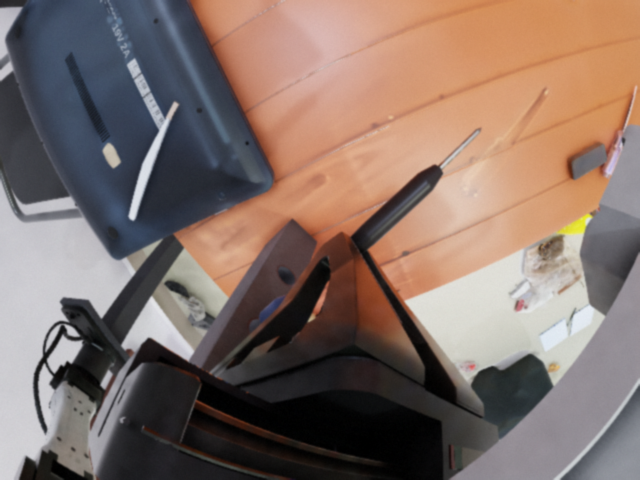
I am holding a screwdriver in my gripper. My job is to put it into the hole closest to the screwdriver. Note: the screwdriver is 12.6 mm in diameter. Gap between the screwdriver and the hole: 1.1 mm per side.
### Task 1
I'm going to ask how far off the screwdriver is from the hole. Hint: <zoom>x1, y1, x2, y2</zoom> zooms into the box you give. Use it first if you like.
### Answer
<zoom>200, 290, 300, 390</zoom>
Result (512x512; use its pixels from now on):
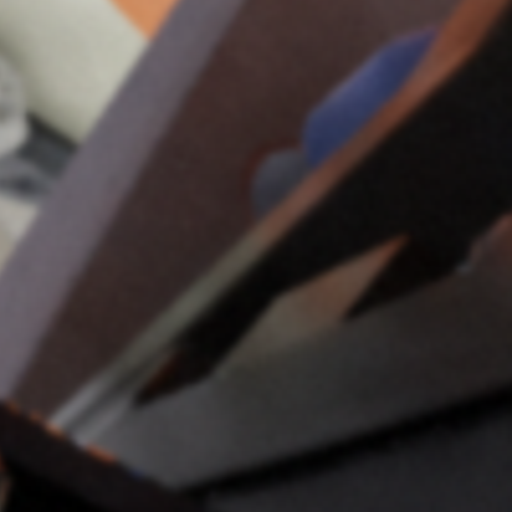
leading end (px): (346, 170)
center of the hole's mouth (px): (313, 216)
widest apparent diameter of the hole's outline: 148 px
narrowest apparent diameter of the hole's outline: 103 px
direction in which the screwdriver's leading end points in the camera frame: [-0.69, 0.66, 0.29]
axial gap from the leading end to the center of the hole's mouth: 7.3 mm
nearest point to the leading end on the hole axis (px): (356, 185)
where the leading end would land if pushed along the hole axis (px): (304, 200)
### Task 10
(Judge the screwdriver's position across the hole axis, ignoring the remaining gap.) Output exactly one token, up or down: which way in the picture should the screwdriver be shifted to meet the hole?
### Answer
down
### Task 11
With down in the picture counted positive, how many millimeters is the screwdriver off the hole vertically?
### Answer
-1.8 mm
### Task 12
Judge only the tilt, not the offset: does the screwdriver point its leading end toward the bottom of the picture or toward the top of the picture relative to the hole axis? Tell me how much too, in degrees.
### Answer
down, 3 deg
